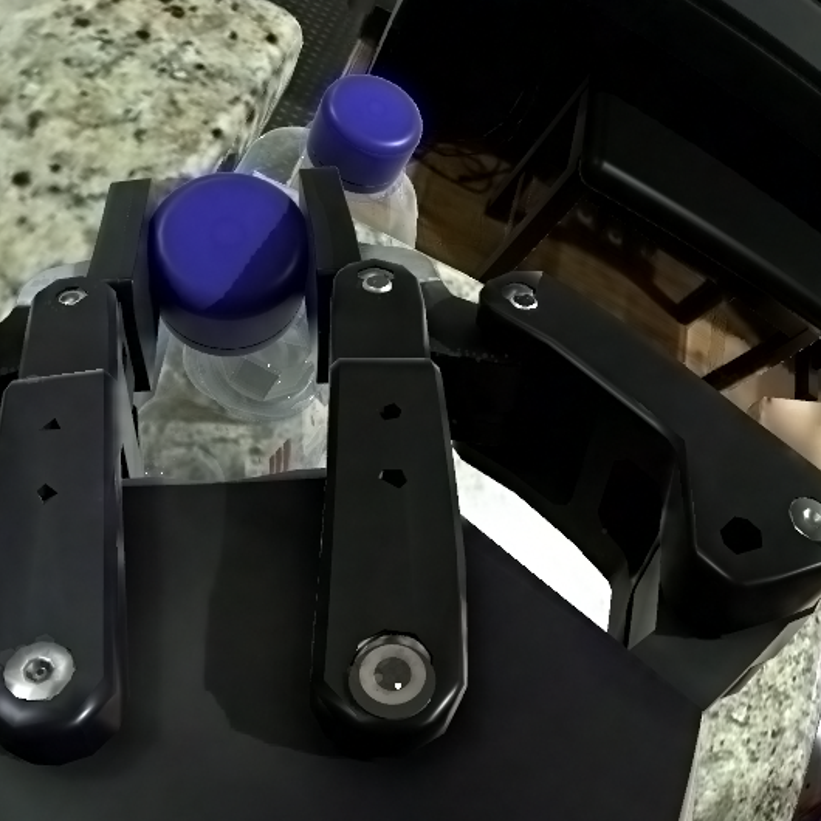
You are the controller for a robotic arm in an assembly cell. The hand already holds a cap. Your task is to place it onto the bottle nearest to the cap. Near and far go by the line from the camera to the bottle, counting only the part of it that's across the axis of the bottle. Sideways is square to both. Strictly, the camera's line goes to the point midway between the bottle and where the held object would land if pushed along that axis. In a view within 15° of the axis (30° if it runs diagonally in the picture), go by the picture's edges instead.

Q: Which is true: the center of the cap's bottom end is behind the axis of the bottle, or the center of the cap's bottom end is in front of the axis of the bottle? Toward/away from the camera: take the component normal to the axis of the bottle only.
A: In front
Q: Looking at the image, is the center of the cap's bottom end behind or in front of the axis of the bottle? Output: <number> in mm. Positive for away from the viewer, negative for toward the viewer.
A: -6.4
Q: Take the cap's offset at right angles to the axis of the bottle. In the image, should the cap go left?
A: No
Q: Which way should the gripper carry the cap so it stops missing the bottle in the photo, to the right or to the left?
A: It should carry it to the right.
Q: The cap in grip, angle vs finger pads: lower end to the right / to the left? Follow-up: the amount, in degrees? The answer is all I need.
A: Left, 2°
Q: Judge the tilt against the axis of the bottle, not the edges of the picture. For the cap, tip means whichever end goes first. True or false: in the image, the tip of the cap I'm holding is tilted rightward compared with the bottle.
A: True
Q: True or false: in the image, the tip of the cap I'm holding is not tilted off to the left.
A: True
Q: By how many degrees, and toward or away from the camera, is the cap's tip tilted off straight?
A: 4 degrees, away from the camera.
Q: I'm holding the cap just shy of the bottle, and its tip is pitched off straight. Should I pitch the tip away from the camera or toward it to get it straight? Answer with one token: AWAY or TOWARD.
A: TOWARD
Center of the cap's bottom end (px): (228, 287)
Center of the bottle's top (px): (281, 325)
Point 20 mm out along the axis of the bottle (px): (304, 284)
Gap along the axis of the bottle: 17.7 mm
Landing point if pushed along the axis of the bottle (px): (215, 323)
